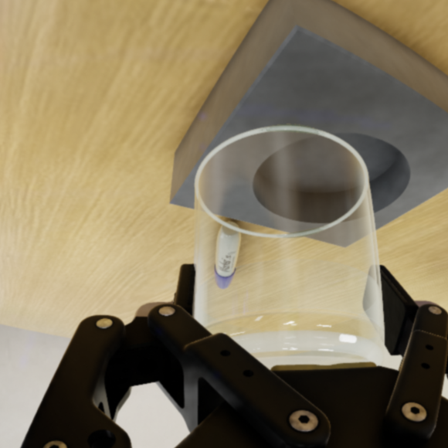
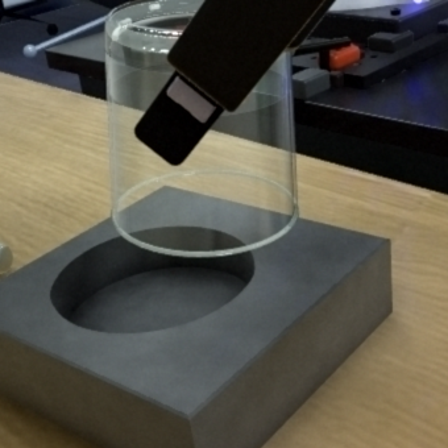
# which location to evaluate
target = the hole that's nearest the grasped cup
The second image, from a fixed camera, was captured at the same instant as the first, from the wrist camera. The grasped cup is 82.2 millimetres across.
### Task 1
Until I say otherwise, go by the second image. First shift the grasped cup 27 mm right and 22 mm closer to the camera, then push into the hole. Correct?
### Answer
Not yet. That move goes the wrong way. Swing the grasped cup's back end 6° left, pivoting on its leading end. Shift the grasped cup 27 mm left and 22 mm closer to the camera. Then guide it straight in.
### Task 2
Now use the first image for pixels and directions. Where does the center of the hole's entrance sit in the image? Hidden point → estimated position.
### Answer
(333, 185)
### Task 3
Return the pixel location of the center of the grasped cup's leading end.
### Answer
(282, 187)
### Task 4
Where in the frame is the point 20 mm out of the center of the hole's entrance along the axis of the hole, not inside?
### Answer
(337, 218)
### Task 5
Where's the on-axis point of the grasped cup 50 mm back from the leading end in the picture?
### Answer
(288, 285)
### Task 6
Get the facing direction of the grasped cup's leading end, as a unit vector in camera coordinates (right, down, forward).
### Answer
[0.06, -0.88, 0.47]
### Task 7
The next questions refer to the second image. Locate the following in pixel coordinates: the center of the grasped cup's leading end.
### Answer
(205, 212)
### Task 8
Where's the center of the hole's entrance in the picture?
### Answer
(153, 274)
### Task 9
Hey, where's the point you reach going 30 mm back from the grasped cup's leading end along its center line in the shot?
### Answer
(203, 149)
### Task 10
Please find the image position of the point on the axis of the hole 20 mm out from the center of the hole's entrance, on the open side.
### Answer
(145, 232)
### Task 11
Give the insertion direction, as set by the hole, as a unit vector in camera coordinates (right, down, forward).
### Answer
[0.10, 0.88, 0.47]
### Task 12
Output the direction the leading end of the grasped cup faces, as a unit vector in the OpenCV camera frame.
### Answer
[0.00, 0.88, 0.48]
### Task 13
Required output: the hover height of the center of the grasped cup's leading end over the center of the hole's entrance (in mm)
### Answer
14 mm
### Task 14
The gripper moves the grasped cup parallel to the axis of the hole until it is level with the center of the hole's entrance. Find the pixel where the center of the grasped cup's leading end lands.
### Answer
(209, 239)
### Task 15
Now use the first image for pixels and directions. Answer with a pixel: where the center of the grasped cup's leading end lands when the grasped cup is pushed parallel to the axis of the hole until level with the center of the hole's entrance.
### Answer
(281, 164)
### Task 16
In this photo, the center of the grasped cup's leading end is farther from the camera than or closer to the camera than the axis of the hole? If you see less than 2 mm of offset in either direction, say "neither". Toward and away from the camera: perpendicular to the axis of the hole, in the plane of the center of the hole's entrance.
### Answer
Closer
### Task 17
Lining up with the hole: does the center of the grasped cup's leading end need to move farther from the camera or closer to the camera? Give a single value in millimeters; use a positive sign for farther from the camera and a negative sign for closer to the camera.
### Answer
23
